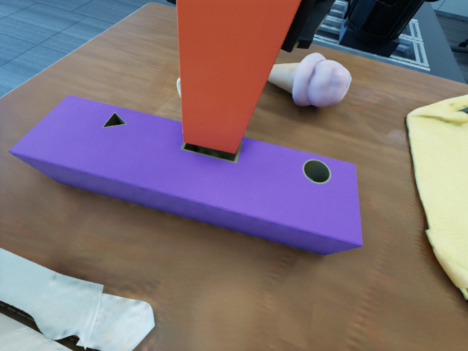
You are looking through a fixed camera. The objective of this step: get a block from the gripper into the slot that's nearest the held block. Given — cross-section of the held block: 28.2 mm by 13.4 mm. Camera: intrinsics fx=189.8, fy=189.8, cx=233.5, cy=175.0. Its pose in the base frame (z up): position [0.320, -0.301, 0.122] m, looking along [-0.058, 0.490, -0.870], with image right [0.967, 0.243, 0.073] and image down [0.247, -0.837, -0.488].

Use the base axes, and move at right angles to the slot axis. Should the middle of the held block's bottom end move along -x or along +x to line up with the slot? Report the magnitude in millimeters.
0.3 mm +x
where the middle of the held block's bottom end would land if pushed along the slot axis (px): [212, 144]
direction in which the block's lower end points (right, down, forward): [-0.21, 0.41, 0.89]
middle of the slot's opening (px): [212, 145]
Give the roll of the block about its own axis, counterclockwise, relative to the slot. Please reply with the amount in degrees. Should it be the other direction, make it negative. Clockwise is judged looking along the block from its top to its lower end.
+7.5
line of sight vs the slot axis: 38.2°
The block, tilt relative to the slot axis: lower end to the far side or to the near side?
far side
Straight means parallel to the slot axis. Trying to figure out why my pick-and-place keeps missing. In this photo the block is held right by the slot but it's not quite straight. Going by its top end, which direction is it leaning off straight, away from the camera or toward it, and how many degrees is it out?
Toward the camera, 5.2°
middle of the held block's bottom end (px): [211, 138]
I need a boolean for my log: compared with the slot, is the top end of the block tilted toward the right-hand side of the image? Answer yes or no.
yes
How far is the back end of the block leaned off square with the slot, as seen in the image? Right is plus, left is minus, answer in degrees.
7.6°
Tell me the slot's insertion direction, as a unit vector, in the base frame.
[0.00, 0.00, -1.00]
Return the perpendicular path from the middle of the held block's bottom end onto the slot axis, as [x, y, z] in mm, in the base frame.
[0.3, -0.3, 0.0]
